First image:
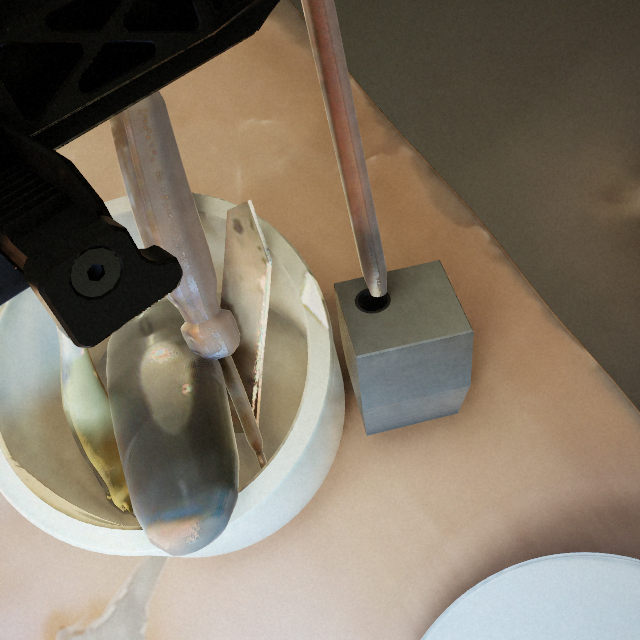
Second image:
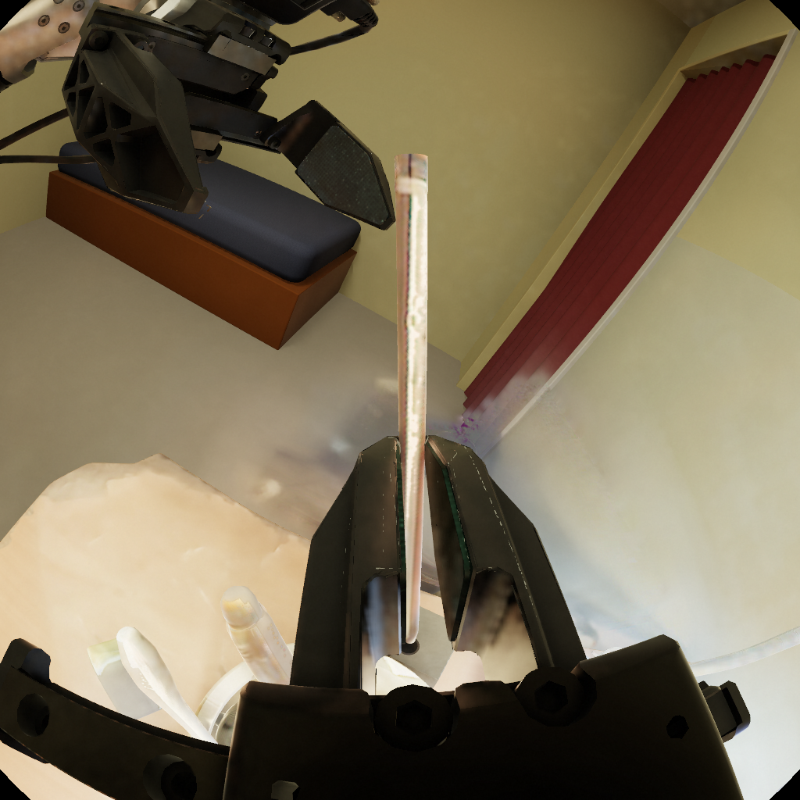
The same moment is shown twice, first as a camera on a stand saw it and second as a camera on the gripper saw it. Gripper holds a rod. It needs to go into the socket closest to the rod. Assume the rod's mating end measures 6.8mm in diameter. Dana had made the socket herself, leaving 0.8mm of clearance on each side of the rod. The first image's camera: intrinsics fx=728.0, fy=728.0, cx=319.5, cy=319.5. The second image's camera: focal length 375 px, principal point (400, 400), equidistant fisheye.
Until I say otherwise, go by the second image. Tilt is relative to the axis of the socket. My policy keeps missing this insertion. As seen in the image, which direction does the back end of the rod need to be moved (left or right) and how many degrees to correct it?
Right, 8.9 degrees
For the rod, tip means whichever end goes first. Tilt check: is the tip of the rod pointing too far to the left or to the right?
right
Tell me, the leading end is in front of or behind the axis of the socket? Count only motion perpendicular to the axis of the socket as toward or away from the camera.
Behind
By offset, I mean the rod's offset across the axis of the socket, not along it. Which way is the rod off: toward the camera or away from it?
Away from the camera, 2.1 mm.
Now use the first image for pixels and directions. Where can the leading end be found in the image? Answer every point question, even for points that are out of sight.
(378, 291)
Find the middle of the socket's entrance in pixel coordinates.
(372, 300)
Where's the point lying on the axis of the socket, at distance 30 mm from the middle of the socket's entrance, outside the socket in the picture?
(365, 218)
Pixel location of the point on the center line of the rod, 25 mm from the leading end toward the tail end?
(363, 217)
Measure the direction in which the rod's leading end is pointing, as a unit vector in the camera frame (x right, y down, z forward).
[0.21, 0.75, 0.63]
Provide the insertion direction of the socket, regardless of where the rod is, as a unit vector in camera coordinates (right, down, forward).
[0.11, 0.67, 0.73]
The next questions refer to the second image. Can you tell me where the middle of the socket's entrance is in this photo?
(408, 645)
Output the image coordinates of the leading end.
(410, 639)
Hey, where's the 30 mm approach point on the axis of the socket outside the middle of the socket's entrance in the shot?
(421, 610)
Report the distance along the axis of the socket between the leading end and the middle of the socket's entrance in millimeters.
2.4 mm
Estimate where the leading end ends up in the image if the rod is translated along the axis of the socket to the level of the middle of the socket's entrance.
(409, 641)
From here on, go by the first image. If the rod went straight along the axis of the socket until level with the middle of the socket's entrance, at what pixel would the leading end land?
(379, 297)
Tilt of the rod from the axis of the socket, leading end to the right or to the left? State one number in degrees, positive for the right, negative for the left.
5.8
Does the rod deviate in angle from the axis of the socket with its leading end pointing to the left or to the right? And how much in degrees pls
5.8 degrees right
